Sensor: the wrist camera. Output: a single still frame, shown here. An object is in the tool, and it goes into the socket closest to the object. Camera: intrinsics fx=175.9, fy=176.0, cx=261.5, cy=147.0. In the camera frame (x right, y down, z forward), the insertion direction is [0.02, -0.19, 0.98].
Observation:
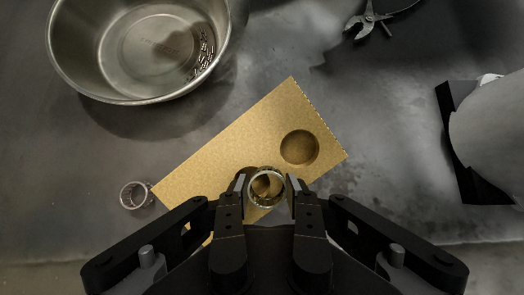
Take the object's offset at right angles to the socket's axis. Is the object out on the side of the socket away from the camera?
No

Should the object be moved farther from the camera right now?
Yes

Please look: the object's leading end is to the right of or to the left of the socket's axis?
right

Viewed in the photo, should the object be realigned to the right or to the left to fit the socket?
Left

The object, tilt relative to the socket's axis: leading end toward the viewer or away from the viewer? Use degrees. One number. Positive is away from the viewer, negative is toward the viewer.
+3

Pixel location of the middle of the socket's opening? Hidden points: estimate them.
x=251, y=184

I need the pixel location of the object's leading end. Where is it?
x=267, y=183

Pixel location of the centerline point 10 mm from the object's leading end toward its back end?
x=267, y=187

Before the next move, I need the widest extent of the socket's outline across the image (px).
38

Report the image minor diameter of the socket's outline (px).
35

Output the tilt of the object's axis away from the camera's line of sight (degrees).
19

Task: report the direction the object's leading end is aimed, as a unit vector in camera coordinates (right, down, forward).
[0.02, -0.14, 0.99]

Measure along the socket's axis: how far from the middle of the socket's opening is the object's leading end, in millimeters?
1.8 mm

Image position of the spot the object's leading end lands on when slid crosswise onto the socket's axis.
x=251, y=185

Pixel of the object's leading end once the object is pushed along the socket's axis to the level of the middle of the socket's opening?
x=267, y=182
